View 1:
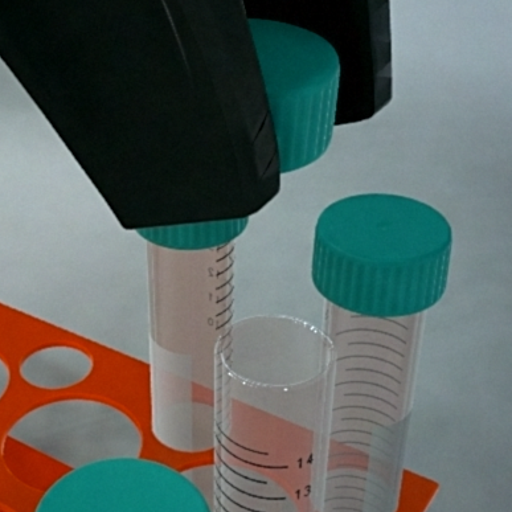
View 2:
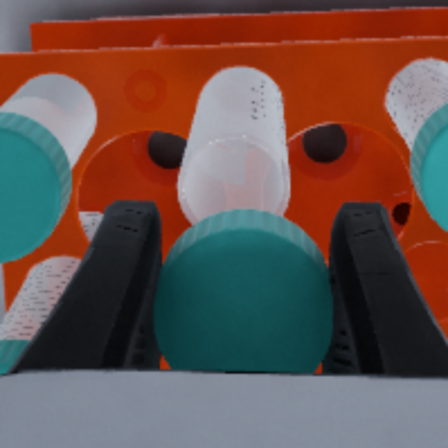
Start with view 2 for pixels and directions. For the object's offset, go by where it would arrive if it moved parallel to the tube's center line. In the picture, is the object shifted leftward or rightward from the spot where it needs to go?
It's shifted rightward.

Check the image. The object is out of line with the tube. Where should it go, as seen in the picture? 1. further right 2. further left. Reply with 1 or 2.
2

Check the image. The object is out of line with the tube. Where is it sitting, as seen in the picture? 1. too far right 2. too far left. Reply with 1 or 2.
1

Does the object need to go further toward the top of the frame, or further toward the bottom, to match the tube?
Further toward the top

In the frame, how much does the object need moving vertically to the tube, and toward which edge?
4.9 mm, toward the top edge

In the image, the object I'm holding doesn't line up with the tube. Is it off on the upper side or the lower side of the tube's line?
lower

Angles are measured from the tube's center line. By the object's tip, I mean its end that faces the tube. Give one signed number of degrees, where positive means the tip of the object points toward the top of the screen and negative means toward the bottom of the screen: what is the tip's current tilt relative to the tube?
-3
